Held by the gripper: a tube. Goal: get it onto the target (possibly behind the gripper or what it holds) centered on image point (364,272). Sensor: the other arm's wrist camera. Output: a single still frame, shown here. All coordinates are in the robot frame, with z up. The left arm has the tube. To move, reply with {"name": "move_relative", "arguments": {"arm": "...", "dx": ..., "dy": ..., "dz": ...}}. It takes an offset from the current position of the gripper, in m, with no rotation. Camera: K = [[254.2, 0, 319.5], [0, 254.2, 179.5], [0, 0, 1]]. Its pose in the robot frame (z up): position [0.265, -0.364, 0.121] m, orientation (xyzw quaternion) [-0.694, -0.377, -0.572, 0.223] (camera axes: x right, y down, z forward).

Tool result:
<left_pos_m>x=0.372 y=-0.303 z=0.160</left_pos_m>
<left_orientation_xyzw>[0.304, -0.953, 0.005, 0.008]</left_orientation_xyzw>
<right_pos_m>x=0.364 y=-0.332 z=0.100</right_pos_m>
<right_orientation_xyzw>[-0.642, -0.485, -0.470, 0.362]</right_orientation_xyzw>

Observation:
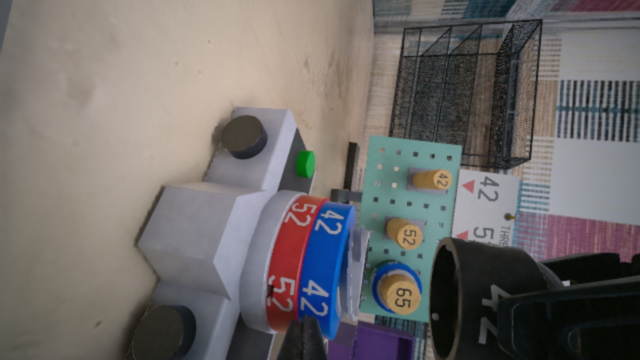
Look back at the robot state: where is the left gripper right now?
x=0.372 y=-0.303 z=0.160
